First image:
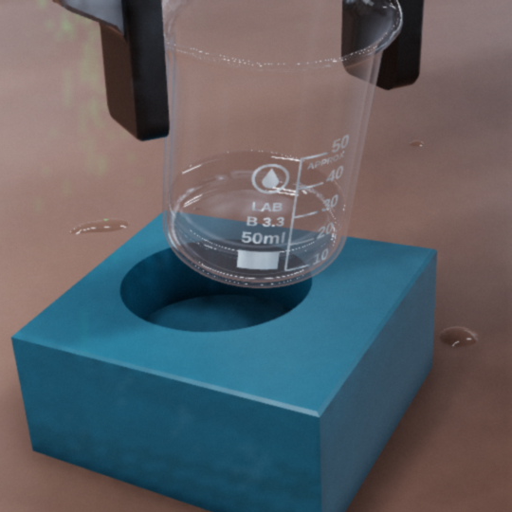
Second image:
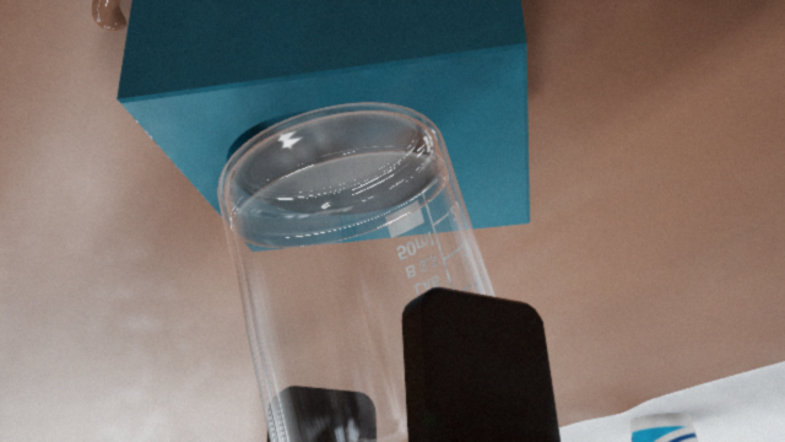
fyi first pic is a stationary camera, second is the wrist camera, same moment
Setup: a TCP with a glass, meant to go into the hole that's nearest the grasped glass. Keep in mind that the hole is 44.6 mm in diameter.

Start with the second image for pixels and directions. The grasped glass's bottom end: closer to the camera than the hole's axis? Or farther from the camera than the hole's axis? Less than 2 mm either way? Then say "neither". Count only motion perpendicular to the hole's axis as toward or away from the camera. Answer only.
Closer
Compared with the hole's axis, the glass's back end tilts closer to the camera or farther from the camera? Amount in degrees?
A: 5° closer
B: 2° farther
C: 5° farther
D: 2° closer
C
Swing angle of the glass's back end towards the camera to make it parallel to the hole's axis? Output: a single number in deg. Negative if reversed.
+5
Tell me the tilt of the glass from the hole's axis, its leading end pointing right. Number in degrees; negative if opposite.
-14
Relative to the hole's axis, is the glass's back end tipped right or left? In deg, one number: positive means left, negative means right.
-14
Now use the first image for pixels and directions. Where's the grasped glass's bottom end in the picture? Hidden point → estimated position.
[251, 236]
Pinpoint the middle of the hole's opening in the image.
[214, 281]
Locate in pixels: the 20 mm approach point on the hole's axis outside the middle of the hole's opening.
[208, 205]
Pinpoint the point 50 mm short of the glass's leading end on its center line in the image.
[271, 52]
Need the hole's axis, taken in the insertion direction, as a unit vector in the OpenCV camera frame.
[0.15, 0.88, 0.46]
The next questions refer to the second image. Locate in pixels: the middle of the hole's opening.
[333, 169]
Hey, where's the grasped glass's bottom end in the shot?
[327, 152]
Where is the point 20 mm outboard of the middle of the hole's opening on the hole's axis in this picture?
[333, 255]
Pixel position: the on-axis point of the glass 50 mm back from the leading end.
[397, 412]
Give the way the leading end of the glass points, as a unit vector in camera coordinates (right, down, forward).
[-0.27, -0.91, 0.32]
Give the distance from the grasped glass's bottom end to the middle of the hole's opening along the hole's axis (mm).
5.2 mm
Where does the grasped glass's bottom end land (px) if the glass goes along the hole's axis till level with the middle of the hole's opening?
[327, 129]
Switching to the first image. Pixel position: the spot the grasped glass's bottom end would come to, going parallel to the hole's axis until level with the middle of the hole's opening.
[252, 255]
